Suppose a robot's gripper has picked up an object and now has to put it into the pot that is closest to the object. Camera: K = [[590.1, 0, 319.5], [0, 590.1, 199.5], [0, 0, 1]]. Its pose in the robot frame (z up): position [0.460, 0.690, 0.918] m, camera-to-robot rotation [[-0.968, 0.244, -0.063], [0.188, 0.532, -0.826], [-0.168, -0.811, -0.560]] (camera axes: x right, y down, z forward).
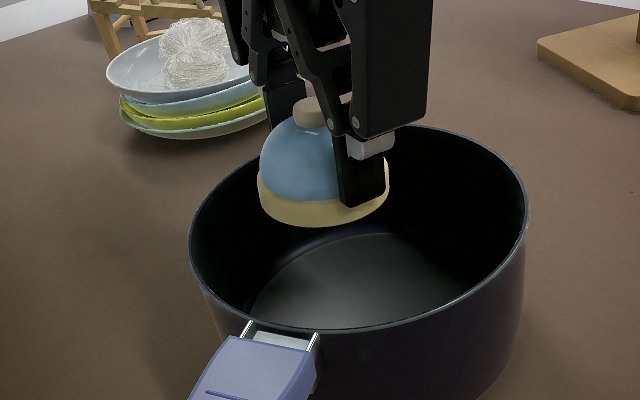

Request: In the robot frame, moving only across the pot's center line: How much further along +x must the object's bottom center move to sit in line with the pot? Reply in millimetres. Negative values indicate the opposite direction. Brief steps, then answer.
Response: Move right ≈ 12.3 mm, along [-0.99, 0.11, 0.00]
Move to the far side ≈ -4.2 mm, along [-0.11, -0.99, 0.00]
x: 12.3 × -0.99 + -4.2 × -0.11 = -11.7 mm
Answer: -11.7
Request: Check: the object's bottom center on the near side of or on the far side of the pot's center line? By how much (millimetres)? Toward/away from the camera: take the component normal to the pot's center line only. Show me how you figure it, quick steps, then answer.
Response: Bottom at [324, 191], pot at [351, 205]
Gap along the axis ≈ 8.3 mm
Pushed straight in, it lands at [327, 204]
Its miss has a component of 4.8 px to the far side
Scale that way ≈ 1.13 px/mm
Offset = 4.8 / 1.13 = 4.2 mm
Answer: far side, 4.2 mm
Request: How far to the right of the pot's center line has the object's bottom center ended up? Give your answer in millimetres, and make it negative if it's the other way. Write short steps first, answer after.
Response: Bottom at [324, 191], pot at [351, 205]
Gap along the axis ≈ 8.3 mm
Pushed straight in, it lands at [327, 204]
Its miss has a component of 24.1 px left
Scale that way ≈ 1.97 px/mm
Offset = 24.1 / 1.97 = 12.2 mm
Answer: -12.2
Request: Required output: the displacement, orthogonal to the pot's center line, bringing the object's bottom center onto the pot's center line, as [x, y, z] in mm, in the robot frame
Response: [-11.7, 5.6, 0.0]
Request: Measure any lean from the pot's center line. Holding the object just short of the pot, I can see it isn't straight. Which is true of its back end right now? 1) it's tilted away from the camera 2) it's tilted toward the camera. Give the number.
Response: 1
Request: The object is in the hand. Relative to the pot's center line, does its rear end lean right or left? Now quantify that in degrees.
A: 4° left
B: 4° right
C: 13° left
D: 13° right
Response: B
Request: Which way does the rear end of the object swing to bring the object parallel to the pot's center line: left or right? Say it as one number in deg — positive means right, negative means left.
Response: -4
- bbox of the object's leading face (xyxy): [260, 160, 388, 228]
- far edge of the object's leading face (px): [319, 161]
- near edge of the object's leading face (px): [330, 227]
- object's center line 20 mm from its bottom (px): [320, 156]
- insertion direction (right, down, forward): [0.17, 0.81, 0.56]
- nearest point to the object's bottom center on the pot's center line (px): [349, 191]
